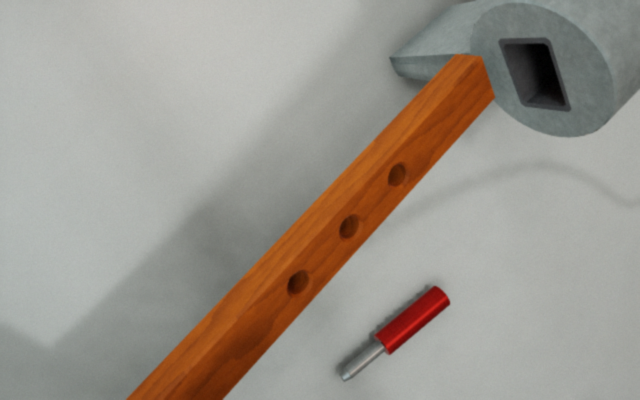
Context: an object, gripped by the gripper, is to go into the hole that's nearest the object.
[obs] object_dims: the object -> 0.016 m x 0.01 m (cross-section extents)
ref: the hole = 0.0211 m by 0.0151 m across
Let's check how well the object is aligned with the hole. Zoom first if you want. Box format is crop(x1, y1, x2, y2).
crop(270, 0, 580, 310)
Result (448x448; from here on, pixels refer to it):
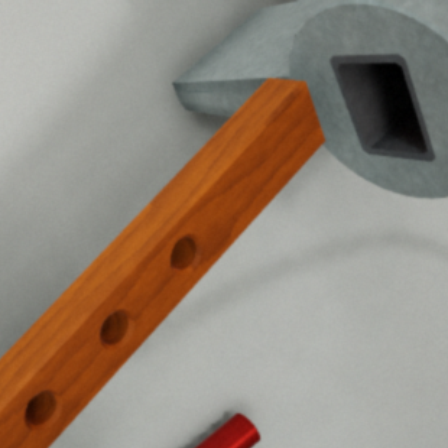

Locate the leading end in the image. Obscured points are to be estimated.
(298, 108)

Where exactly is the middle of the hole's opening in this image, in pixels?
(381, 108)

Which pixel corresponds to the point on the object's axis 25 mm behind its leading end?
(223, 189)

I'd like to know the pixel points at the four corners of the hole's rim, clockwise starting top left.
(335, 63), (400, 62), (428, 154), (366, 147)

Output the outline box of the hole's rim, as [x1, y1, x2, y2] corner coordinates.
[335, 62, 428, 154]

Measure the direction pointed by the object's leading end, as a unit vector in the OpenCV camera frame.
[0.68, -0.71, 0.21]

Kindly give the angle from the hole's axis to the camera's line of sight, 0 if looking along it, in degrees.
52

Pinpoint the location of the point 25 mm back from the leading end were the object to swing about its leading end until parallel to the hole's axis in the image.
(216, 183)

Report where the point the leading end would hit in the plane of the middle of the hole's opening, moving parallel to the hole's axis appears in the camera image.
(324, 84)

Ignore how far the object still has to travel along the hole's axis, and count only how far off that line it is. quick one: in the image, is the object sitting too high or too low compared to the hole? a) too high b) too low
a

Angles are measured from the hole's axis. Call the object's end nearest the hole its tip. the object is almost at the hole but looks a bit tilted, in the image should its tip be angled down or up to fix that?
its tip should be angled down.

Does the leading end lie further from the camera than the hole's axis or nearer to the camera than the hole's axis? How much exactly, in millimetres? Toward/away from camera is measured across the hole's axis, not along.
7.1 mm further

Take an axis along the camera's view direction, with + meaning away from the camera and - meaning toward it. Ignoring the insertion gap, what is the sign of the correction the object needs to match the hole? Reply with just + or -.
-

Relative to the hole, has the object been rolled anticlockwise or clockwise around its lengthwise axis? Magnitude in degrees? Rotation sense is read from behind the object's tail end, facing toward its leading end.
7 deg clockwise

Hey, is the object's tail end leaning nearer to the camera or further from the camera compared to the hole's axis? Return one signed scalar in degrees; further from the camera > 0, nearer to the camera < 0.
-1

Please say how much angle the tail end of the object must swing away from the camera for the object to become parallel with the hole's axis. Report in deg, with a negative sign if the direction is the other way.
1
